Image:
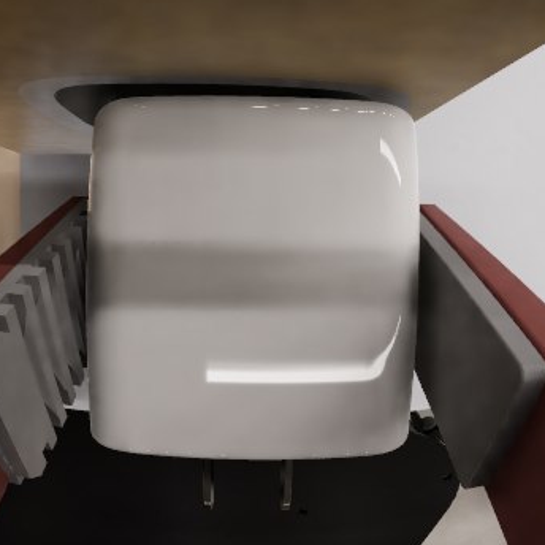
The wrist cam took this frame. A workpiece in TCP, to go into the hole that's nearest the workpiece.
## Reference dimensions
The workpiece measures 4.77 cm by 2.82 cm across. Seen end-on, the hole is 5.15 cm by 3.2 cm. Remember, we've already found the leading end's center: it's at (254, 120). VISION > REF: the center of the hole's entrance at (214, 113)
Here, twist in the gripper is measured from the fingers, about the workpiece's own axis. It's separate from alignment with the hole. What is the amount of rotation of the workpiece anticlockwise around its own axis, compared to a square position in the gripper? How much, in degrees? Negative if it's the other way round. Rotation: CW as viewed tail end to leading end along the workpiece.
-1

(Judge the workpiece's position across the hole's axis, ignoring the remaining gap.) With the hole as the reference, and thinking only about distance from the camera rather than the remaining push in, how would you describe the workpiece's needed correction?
Further from the camera

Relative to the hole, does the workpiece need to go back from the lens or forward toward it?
Back from the lens, 5.6 mm.

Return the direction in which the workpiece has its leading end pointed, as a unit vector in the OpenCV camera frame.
[0.02, -1.00, 0.07]

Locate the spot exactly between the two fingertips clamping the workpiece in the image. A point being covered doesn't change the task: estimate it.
(252, 255)

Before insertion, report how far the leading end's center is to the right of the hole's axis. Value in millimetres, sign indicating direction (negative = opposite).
6.8

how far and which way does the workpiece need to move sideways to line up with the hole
6.8 mm left

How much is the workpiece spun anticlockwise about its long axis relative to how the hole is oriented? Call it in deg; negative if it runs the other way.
2

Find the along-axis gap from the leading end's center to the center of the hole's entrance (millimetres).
2.4 mm

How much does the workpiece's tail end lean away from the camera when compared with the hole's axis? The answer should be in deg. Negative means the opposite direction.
-3

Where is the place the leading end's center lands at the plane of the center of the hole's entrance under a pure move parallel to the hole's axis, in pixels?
(255, 106)

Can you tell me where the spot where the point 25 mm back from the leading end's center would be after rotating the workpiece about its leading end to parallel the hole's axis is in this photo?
(249, 279)

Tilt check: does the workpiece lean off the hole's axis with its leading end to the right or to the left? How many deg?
Left, 1 degree

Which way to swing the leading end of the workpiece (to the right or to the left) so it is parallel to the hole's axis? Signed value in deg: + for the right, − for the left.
1
